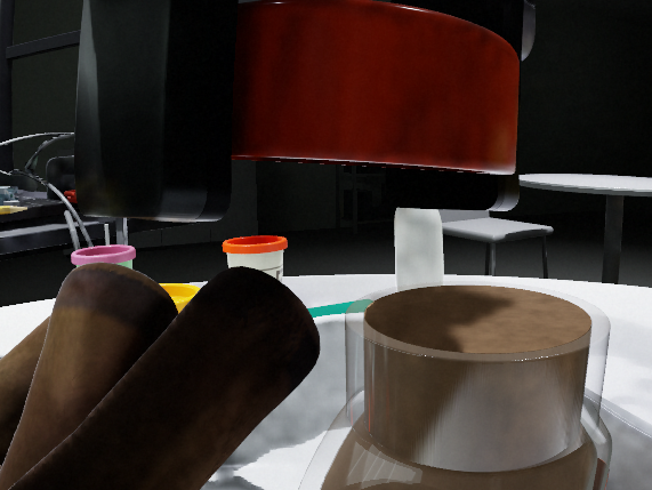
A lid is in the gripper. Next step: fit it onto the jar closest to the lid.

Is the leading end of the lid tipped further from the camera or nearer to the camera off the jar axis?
nearer
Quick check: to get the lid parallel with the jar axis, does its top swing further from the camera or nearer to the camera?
nearer
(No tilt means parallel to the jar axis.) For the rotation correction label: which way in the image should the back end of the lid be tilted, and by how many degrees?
Left, 4°
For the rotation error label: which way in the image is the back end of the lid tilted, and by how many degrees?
Right, 4°
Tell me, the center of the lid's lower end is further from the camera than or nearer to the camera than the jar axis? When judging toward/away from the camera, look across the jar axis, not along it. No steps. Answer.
nearer
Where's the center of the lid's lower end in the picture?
(338,163)
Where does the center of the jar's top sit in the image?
(478,311)
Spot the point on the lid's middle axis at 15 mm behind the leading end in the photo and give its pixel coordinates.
(346,46)
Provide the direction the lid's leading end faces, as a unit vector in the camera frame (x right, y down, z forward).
[-0.06, 0.99, 0.13]
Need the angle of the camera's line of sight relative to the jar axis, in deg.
73°
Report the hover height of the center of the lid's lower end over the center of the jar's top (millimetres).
21.0 mm
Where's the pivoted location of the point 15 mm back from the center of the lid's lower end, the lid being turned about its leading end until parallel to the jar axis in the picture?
(338,45)
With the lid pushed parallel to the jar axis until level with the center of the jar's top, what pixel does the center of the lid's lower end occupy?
(341,323)
